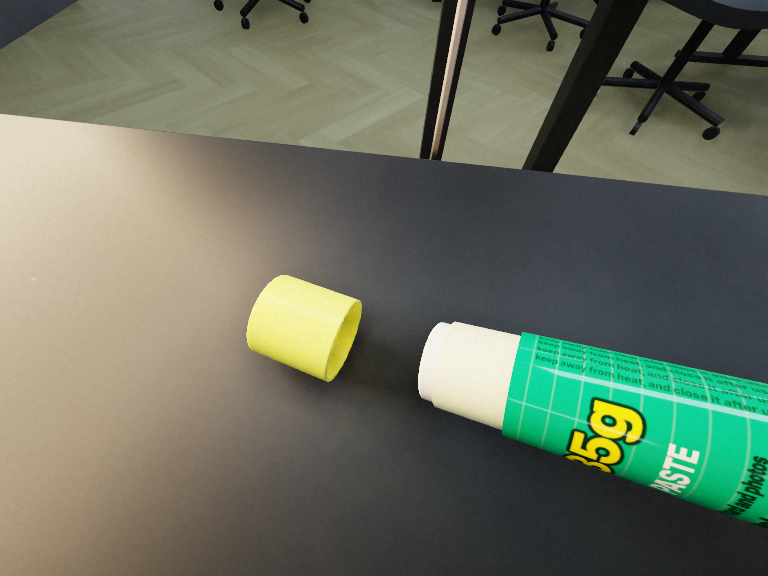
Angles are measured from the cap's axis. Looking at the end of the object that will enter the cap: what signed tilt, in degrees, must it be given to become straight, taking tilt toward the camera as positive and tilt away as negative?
18.6°
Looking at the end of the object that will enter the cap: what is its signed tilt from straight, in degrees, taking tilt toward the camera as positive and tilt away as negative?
-18.6°
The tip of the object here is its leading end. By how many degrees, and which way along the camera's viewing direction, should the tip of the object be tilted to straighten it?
18.6° toward the camera
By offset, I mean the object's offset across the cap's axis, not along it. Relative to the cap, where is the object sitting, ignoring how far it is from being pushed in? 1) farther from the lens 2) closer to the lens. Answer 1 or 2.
2
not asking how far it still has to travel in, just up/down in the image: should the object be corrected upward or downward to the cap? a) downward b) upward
a
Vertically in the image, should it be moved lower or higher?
Lower
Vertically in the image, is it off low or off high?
High
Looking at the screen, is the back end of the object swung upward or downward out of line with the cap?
upward
